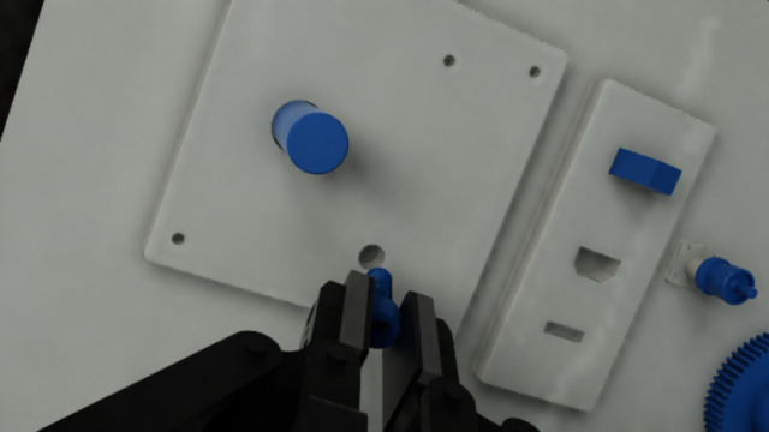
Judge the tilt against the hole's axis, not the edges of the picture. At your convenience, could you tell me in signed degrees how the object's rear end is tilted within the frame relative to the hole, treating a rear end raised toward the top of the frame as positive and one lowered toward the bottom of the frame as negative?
-13°
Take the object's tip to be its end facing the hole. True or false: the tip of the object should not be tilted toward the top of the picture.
True
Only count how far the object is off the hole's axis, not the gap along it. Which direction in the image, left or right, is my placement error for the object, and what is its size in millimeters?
Left, 1.5 mm
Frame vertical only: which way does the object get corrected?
Toward the top
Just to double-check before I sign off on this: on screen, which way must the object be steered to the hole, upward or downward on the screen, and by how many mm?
Upward, 1.7 mm
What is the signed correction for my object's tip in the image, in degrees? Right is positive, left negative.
-13°
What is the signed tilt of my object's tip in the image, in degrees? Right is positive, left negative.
13°
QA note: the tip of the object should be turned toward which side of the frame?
Left
